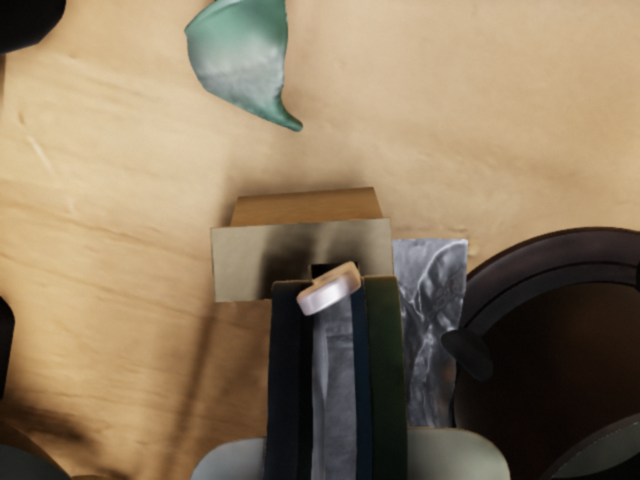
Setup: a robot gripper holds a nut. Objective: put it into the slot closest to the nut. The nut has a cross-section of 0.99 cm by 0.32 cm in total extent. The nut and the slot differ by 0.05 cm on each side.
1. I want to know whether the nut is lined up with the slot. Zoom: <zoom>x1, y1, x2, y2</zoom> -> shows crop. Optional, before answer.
<zoom>280, 200, 390, 310</zoom>
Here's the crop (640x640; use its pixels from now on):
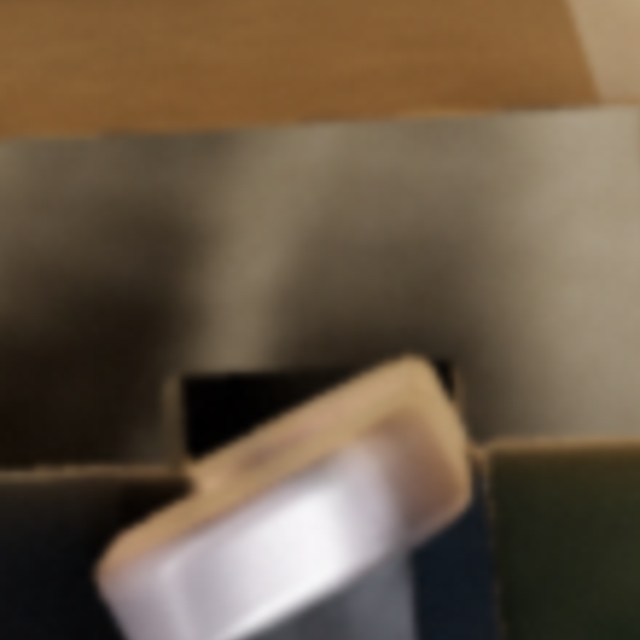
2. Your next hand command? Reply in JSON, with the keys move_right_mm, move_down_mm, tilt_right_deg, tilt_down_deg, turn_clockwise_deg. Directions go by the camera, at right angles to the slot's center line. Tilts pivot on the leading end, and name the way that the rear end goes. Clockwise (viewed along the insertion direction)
{"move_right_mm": -0.2, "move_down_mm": 0.4, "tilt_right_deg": 1, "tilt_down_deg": -1, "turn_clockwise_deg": 25}
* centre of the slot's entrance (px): (312, 427)
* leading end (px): (308, 460)
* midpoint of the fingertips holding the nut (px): (333, 598)
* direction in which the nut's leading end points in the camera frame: [0.05, -0.04, 1.00]
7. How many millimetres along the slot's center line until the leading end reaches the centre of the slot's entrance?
Hard to tell when looking along the axis: about 10 to 26 mm. A look from the side would settle it.
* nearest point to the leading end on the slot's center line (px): (303, 472)
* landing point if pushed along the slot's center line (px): (317, 416)
